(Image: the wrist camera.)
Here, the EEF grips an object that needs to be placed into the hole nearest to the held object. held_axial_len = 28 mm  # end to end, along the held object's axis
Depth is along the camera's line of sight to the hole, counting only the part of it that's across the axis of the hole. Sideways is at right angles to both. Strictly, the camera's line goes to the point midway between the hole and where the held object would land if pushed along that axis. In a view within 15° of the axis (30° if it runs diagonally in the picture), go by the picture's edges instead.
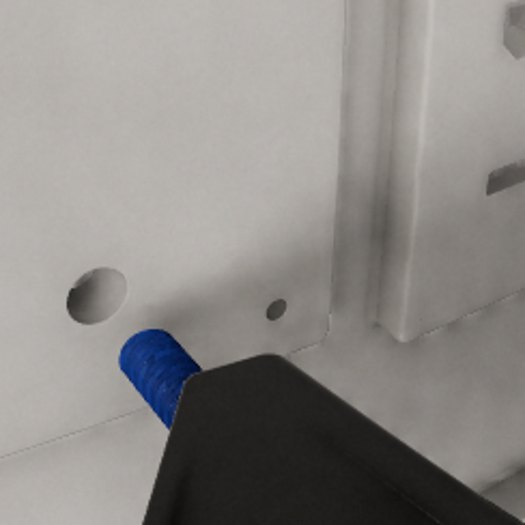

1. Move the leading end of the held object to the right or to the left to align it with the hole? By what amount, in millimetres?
0.1 mm left
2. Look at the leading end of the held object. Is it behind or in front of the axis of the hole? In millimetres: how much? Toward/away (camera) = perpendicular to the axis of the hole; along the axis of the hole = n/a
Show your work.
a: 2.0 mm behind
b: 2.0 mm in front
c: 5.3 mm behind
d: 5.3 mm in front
Leading end at x=146, y=353, hole at x=98, y=296
Gap along the axis ≈ 8.8 mm
Pushed straight in, it lands at x=117, y=318
Its miss has a component of 28.9 px away from the viewer
Scale that way ≈ 5.43 px/mm
Offset = 28.9 / 5.43 = 5.3 mm
=> c
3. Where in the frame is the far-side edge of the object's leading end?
x=162, y=371
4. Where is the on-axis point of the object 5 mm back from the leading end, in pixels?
x=162, y=371
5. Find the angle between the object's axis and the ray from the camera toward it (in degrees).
38
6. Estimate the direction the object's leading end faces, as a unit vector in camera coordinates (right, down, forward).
[-0.43, -0.22, 0.87]
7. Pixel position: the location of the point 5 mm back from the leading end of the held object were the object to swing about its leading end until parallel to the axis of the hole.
x=164, y=374
